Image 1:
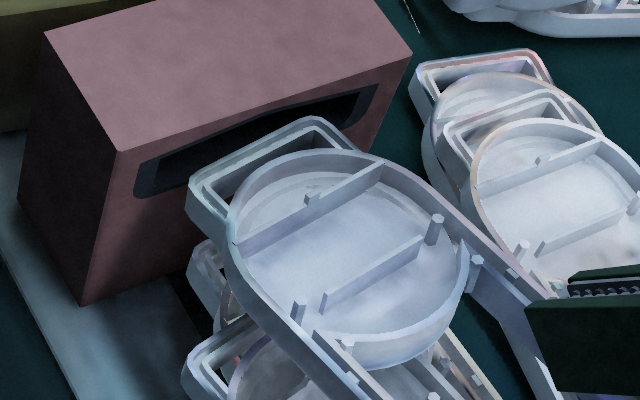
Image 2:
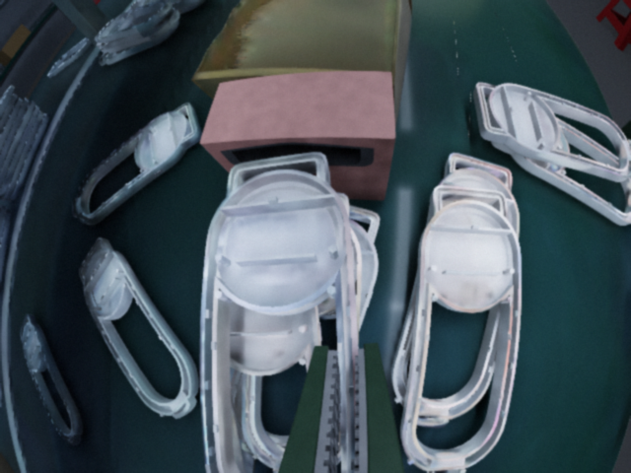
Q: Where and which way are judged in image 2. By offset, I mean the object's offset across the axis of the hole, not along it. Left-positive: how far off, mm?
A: 6.8 mm
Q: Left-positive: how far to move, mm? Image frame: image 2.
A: -6.8 mm
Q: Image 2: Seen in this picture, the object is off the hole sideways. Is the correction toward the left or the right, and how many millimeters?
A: Toward the right, 6.8 mm
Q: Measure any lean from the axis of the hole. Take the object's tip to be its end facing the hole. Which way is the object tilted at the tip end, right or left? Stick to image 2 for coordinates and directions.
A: Left
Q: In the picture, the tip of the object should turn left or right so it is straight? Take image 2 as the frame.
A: right
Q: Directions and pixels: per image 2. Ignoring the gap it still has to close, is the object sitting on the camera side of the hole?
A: No
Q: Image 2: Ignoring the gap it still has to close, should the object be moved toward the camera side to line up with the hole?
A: Yes
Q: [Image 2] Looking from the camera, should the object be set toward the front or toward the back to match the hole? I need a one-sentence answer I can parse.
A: It should be set toward the front.
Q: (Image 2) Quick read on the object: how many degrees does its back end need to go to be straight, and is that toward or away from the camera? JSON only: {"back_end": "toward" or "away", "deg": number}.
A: {"back_end": "away", "deg": 9.6}
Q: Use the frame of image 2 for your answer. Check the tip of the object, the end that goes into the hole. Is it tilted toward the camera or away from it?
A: Away from it
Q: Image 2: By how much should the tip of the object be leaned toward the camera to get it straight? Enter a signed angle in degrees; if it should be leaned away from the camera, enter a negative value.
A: 9.6°
